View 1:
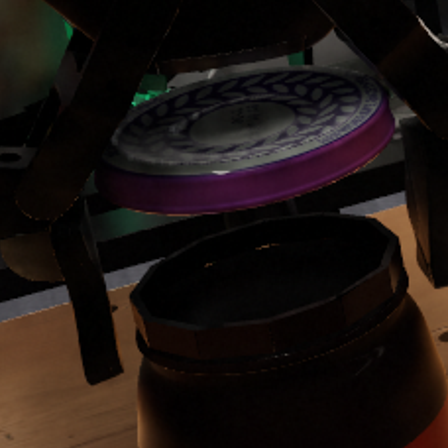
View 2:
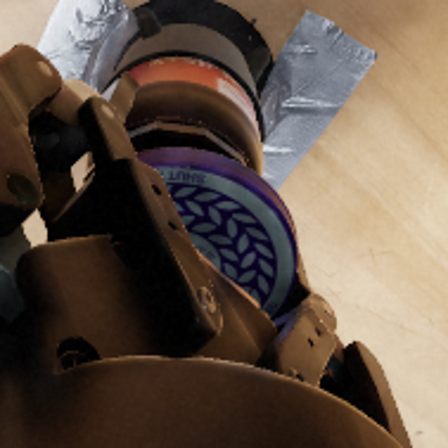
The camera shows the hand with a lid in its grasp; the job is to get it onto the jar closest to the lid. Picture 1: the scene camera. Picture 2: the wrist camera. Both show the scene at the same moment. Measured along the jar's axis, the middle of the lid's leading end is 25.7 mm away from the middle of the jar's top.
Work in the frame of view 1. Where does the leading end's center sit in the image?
(247, 149)

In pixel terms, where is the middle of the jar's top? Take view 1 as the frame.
(265, 265)

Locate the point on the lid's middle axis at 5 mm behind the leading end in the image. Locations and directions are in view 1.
(243, 128)

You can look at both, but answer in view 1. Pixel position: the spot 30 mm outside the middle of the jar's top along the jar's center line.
(239, 139)

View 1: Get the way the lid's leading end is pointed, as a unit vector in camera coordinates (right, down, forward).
[0.13, 0.95, 0.27]

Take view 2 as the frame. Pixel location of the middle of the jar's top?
(168, 211)

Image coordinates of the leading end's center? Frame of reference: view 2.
(180, 250)

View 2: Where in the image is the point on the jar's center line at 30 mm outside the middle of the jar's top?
(162, 265)

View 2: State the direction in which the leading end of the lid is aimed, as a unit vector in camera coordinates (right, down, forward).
[0.07, -0.45, 0.89]

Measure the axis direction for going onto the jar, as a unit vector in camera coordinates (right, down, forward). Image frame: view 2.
[0.03, -0.41, 0.91]

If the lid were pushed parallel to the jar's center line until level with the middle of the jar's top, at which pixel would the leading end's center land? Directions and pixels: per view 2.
(183, 205)

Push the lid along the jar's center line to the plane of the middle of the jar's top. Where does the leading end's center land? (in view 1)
(269, 255)

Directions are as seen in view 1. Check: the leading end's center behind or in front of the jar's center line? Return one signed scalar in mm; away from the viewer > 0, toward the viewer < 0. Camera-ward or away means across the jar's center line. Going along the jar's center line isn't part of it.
5

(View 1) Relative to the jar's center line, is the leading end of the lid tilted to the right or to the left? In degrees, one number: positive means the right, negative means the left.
-1

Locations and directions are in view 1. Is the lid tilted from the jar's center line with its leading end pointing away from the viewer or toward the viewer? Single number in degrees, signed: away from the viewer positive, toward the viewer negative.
3

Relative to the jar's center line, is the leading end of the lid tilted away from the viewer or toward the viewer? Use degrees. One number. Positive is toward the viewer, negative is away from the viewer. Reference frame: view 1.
-3

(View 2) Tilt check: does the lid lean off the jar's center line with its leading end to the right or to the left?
Right

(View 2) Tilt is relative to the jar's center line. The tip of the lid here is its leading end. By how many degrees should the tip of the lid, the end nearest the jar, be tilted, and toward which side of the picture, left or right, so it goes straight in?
2° to the left
